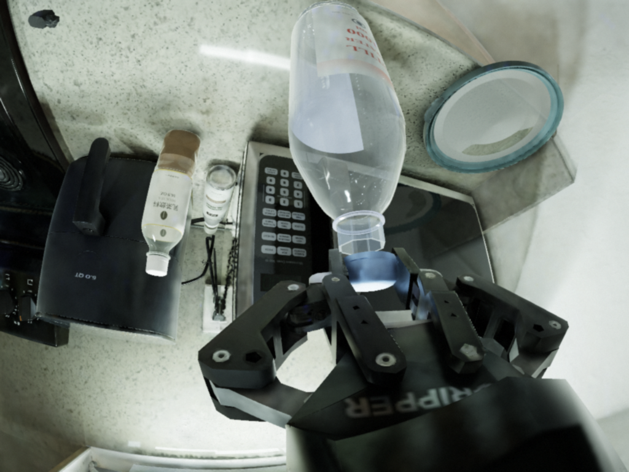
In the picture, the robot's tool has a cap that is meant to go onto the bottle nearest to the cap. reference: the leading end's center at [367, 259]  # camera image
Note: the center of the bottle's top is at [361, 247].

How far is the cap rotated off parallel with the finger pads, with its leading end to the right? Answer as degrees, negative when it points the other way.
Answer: -0.1
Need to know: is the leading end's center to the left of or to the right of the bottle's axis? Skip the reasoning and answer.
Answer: right
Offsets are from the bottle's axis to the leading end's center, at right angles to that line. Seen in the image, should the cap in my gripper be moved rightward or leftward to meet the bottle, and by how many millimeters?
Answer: Leftward, 3 mm
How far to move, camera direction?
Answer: 10 mm toward the camera.
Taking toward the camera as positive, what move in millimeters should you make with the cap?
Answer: 10 mm
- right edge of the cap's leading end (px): [395, 257]
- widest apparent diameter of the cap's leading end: 56 px
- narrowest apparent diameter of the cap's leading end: 17 px
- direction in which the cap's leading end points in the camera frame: [-0.02, -0.92, 0.39]
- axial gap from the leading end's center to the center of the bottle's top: 4 mm
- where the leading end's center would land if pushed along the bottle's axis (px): [367, 252]
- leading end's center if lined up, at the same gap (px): [362, 255]
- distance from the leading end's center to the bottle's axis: 10 mm
